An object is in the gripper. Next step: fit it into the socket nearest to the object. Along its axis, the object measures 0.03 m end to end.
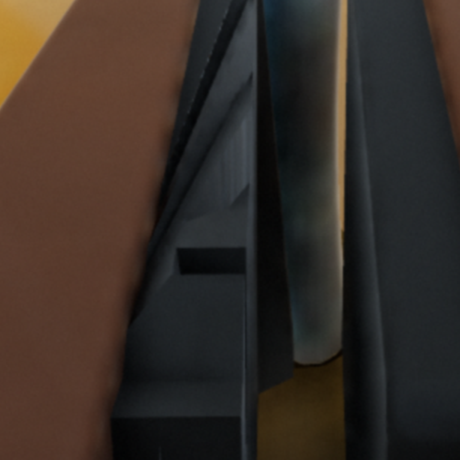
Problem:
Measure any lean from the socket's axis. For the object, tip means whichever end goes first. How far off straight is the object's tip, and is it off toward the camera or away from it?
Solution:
1.8°, away from the camera

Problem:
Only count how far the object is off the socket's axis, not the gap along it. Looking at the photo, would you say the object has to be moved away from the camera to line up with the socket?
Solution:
Yes

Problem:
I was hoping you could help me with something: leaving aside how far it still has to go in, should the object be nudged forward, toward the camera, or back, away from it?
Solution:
back

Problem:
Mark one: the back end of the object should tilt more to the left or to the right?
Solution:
left
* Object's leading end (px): (311, 350)
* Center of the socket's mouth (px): (311, 337)
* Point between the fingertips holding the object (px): (310, 149)
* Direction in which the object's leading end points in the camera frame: [0.02, 0.90, 0.44]
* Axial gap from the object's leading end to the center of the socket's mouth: 1.5 mm
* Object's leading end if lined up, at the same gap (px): (308, 320)
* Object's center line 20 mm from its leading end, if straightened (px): (266, 79)
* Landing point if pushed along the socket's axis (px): (314, 368)
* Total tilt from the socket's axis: 6.2°
